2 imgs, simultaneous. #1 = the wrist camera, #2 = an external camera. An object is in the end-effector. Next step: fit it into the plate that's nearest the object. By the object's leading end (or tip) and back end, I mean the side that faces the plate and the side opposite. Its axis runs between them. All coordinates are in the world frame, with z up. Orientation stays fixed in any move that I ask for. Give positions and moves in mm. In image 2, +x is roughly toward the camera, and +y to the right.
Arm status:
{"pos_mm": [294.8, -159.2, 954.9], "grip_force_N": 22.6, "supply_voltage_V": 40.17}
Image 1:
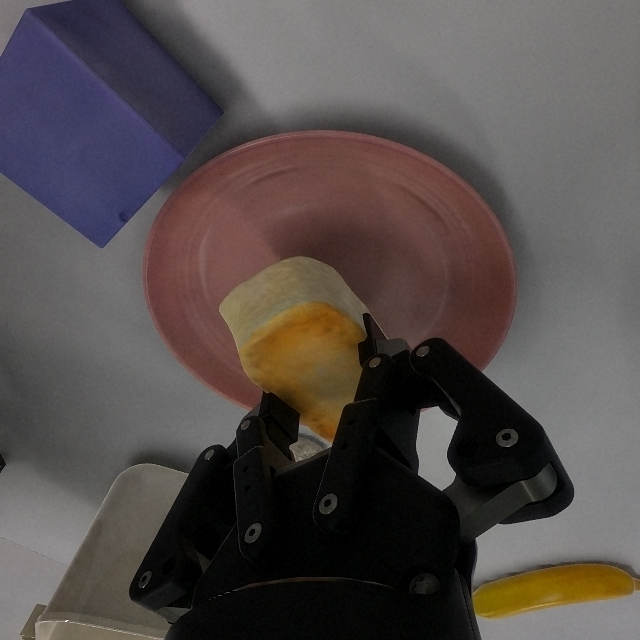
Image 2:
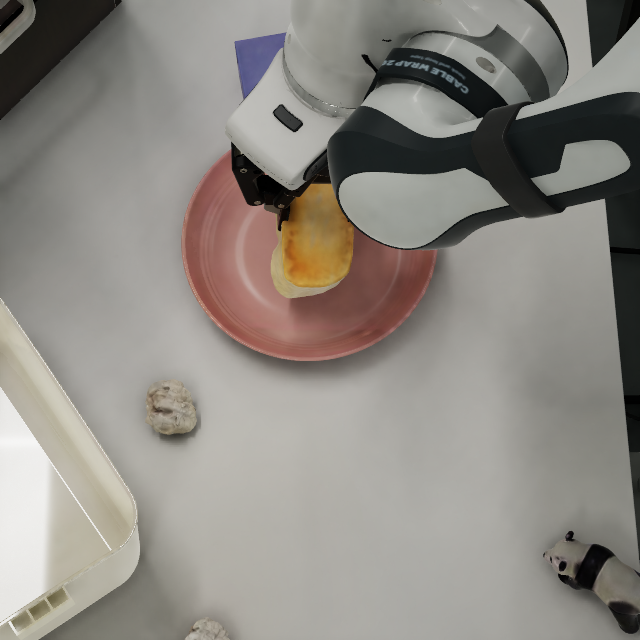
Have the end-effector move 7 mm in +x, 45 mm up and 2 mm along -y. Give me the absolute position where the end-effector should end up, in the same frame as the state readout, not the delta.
[301.8, -161.2, 999.9]

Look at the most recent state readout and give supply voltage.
40.17 V
